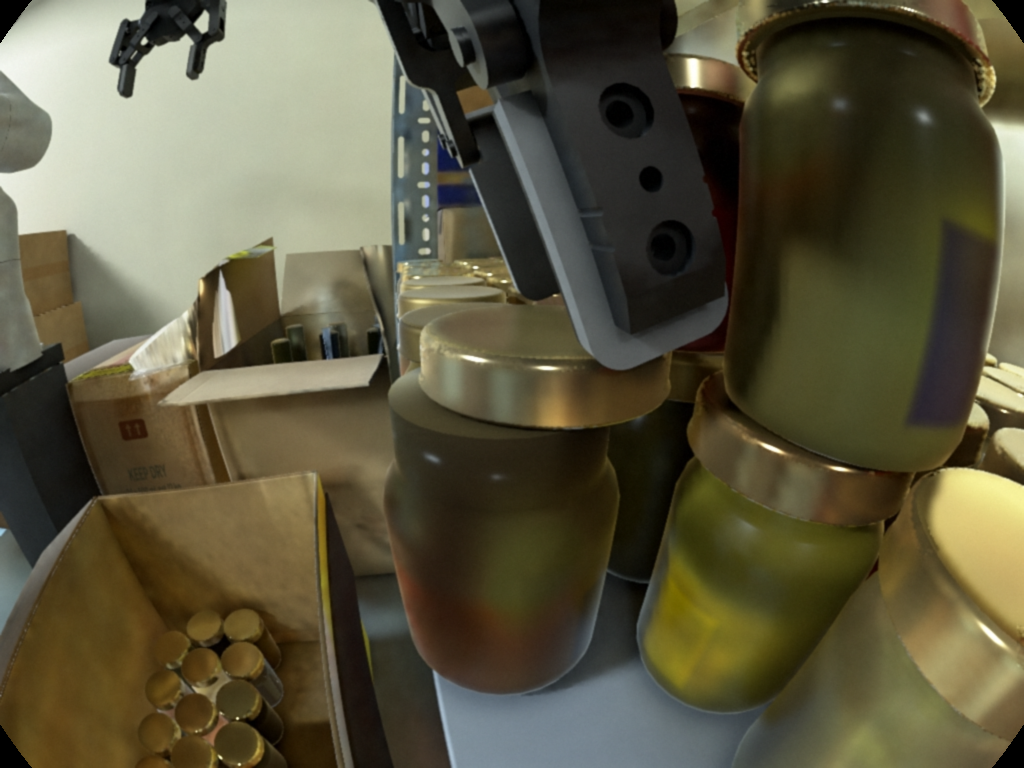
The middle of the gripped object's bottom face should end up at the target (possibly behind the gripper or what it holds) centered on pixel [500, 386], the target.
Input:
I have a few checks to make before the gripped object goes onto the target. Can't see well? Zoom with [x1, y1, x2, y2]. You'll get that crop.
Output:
[250, 188, 830, 768]
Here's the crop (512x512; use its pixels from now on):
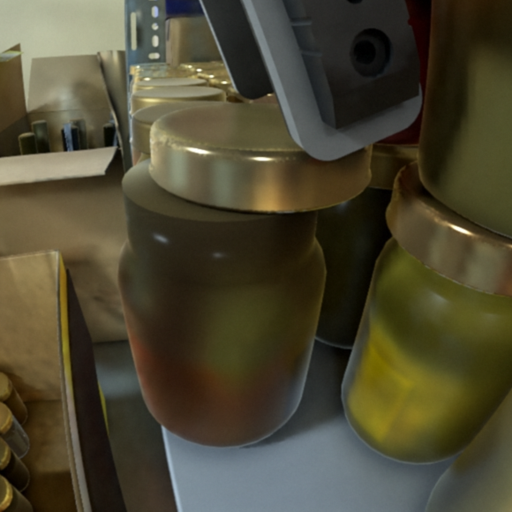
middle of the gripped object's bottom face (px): [260, 165]
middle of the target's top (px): [221, 175]
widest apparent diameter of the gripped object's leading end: 222 px
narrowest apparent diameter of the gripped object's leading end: 76 px
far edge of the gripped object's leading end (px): [256, 137]
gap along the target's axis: 0.4 mm
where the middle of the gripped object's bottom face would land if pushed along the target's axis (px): [260, 166]
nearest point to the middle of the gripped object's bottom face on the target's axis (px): [221, 173]
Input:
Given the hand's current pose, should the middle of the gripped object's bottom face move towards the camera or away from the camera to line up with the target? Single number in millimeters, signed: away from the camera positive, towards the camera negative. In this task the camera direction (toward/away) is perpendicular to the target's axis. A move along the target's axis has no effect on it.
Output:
-5.9
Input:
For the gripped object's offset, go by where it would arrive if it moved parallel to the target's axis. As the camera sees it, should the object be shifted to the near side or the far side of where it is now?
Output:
the near side
